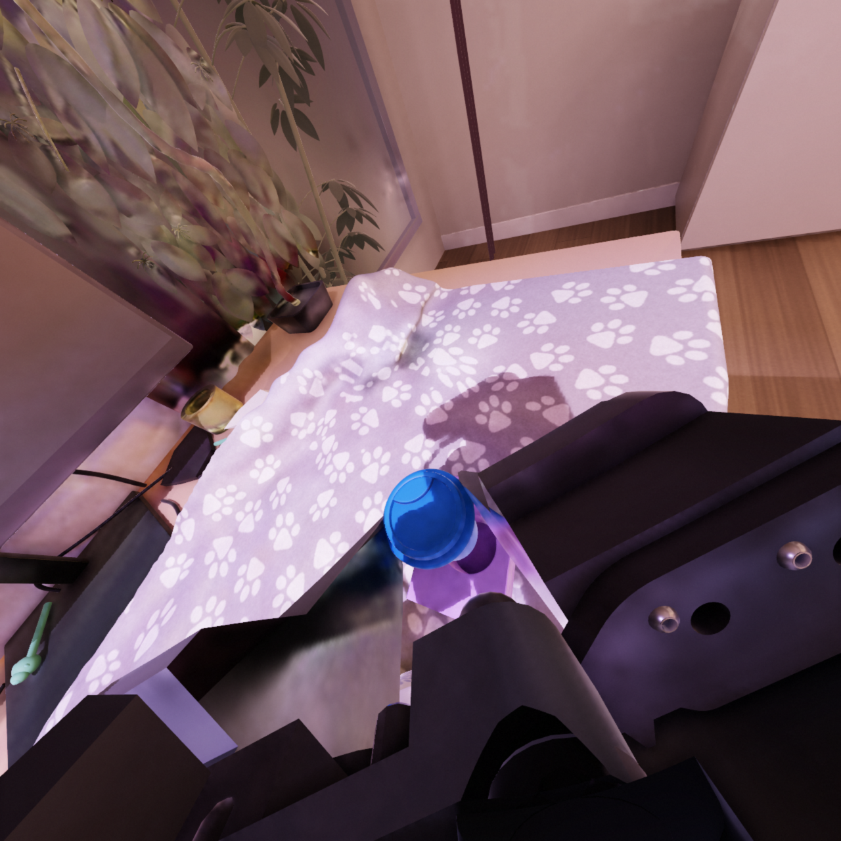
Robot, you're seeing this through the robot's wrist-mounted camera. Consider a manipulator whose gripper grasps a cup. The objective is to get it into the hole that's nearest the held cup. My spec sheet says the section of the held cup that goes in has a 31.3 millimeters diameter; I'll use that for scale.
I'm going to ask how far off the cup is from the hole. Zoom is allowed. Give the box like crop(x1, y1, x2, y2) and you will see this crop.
crop(390, 470, 520, 600)
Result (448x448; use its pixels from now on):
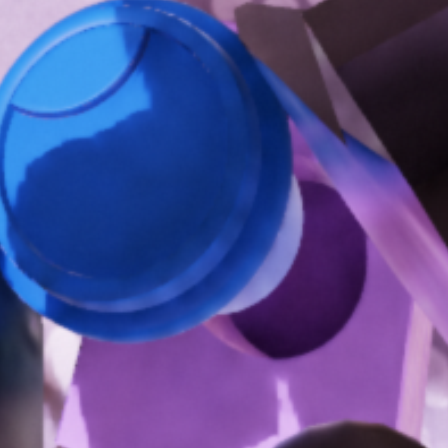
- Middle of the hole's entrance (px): (267, 247)
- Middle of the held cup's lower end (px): (214, 213)
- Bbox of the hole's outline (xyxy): [175, 149, 367, 358]
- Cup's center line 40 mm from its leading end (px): (121, 151)
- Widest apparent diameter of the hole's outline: 211 px
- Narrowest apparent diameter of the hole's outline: 190 px
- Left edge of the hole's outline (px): (174, 252)
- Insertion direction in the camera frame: [0.36, 0.51, 0.78]
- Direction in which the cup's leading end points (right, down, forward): [0.36, 0.51, 0.78]
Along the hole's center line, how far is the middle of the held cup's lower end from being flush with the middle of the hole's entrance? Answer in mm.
Hard to tell from nearly end-on: roughly 18 to 36 mm. A look from the side would settle it.
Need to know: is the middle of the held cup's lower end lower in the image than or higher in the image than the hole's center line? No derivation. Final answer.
Higher
